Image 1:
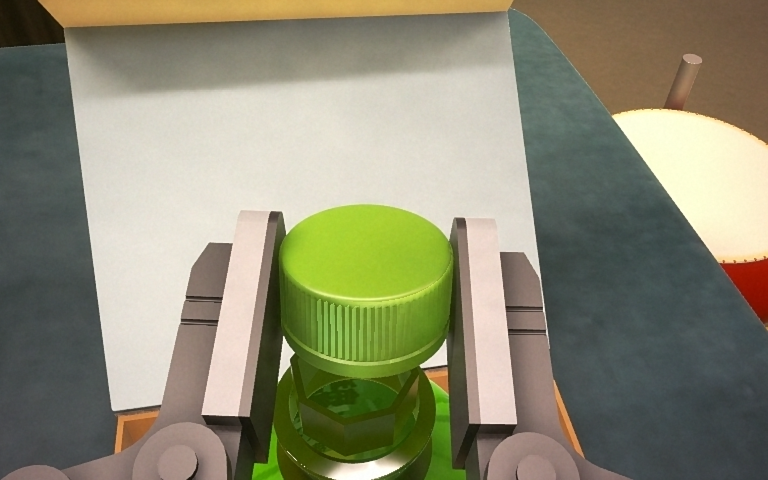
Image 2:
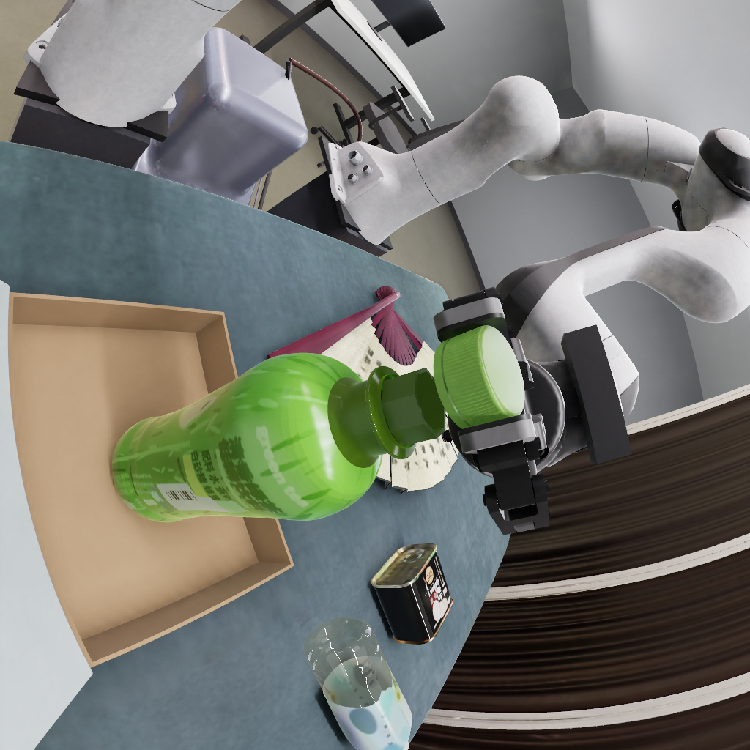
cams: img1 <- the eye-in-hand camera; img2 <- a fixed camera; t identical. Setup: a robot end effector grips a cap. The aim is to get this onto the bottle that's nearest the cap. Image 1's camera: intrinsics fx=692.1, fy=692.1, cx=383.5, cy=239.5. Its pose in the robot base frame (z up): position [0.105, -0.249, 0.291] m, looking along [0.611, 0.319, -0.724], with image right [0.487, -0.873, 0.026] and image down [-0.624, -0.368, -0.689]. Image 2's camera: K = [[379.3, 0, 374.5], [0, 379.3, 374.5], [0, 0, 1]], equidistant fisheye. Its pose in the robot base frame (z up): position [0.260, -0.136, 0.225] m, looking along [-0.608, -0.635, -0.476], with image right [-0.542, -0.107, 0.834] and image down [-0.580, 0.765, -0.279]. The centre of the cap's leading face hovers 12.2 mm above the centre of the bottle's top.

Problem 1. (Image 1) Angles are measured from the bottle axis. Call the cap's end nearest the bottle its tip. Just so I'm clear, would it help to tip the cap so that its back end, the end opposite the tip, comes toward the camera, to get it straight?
Yes
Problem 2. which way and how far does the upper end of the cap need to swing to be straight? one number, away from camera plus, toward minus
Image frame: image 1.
-12°
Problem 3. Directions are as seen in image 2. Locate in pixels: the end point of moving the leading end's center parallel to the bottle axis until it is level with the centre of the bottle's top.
x=427, y=395
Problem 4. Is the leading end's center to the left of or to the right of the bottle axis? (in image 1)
right
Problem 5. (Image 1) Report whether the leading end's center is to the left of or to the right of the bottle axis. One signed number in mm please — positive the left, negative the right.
-2
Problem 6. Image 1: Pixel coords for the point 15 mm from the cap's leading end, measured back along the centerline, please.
x=366, y=250
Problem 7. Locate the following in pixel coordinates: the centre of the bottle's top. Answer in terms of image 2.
x=431, y=401
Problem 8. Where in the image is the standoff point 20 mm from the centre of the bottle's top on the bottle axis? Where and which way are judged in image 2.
x=487, y=385
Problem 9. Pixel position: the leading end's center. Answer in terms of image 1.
x=365, y=318
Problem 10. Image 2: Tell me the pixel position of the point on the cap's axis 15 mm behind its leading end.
x=502, y=370
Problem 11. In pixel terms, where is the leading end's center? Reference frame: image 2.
x=461, y=385
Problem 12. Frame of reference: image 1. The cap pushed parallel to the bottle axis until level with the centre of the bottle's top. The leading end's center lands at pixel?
x=365, y=356
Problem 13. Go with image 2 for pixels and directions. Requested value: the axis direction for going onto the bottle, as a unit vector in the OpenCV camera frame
[-0.83, 0.28, 0.48]
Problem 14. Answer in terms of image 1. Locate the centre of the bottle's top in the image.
x=354, y=366
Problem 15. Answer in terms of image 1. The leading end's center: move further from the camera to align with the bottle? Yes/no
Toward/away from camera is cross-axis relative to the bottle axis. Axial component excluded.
no
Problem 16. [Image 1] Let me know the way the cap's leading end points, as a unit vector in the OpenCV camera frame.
[-0.02, 0.83, 0.56]
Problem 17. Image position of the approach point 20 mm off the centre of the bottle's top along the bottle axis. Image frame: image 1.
x=353, y=301
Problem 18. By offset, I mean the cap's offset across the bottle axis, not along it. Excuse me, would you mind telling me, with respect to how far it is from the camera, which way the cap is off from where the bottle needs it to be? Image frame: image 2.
Too near the camera
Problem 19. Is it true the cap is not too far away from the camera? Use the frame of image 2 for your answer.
Yes
